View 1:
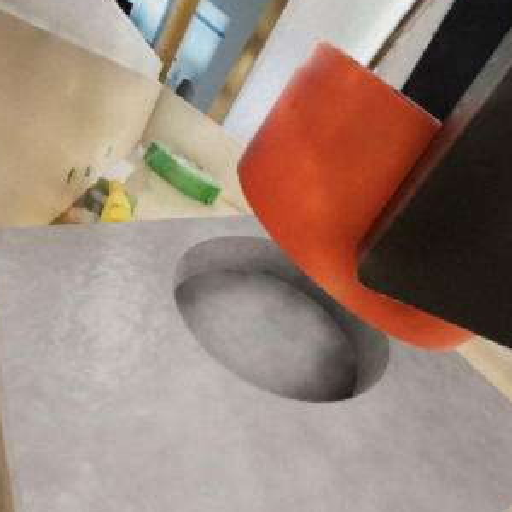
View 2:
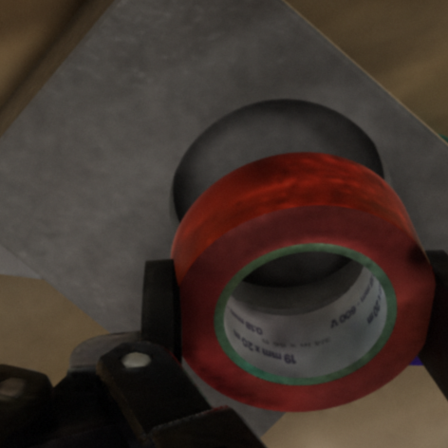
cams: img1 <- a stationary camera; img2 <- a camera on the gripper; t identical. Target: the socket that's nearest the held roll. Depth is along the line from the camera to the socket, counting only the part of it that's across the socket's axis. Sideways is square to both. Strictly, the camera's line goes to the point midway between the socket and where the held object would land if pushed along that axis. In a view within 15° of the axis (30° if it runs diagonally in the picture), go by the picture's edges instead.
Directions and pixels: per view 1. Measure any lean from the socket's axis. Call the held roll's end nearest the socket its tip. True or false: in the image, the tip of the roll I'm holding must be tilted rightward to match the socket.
True
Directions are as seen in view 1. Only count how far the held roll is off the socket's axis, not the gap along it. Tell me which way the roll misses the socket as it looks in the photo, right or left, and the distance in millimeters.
Right, 4.5 millimeters
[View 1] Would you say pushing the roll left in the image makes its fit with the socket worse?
No
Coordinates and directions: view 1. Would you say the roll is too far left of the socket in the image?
No
